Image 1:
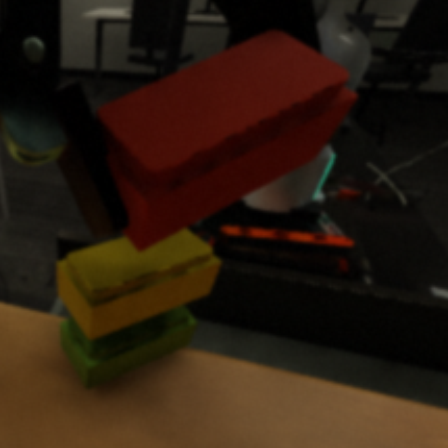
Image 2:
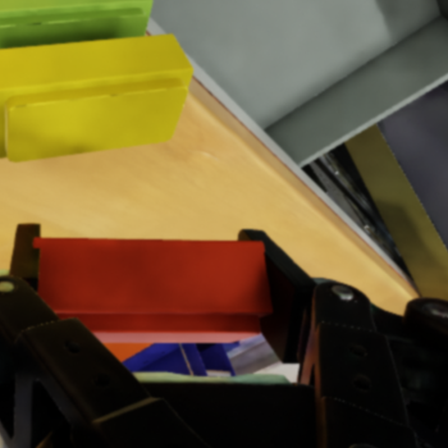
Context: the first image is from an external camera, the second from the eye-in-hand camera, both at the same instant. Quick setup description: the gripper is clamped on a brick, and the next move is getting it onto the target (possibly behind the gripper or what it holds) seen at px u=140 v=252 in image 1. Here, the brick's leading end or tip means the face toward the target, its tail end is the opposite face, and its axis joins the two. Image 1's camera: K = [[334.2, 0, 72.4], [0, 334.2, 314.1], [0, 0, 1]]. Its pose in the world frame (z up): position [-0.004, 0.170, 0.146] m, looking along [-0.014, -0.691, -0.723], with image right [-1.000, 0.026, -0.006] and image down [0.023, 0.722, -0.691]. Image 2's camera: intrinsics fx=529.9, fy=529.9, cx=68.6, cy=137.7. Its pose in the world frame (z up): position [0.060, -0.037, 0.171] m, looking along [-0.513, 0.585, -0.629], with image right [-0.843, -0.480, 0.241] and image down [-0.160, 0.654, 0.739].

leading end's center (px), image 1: x=196, y=171
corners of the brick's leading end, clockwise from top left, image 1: x=81, y=182, x=243, y=104, x=316, y=159, x=139, y=253
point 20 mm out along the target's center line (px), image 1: x=148, y=208
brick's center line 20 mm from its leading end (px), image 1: x=216, y=107
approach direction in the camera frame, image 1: [0.01, 0.69, 0.72]
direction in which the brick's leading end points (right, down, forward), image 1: [0.08, 0.42, 0.91]
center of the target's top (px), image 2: x=97, y=126
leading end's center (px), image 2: x=139, y=253
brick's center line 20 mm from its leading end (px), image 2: x=143, y=323
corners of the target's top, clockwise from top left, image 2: x=6, y=107, x=191, y=86, x=172, y=141, x=7, y=164
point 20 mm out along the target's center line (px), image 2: x=116, y=174
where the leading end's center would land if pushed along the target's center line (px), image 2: x=102, y=154
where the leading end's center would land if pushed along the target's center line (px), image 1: x=170, y=270

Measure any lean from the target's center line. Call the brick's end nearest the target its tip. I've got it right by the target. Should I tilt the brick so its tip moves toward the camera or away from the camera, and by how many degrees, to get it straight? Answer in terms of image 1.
Tip toward the camera, 19°

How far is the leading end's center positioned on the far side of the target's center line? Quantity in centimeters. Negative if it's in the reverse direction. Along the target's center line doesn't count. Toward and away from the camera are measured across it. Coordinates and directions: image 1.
-0.86

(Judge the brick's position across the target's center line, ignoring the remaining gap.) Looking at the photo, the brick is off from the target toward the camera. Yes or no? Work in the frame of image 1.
Yes

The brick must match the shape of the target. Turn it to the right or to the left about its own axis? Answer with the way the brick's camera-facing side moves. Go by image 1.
left

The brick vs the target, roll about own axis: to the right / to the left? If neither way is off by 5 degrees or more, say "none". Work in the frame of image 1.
none

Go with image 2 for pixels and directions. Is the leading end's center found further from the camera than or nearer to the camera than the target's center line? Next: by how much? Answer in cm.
further, 1.56 cm
